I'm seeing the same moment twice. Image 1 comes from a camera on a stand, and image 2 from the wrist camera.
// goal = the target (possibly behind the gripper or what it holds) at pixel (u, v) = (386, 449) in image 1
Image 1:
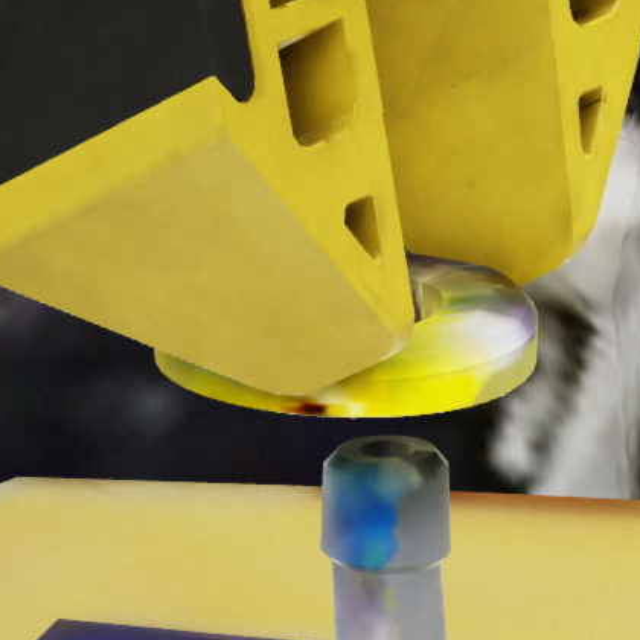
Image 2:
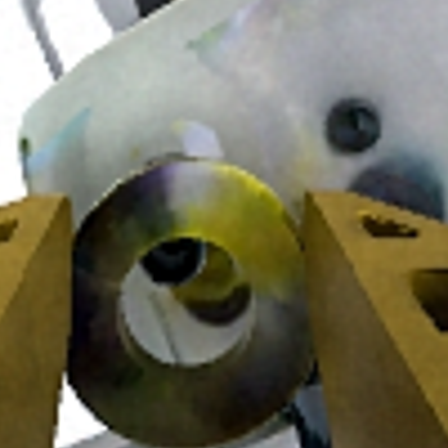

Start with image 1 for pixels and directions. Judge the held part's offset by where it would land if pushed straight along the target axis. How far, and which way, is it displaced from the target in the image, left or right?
3.4 mm left
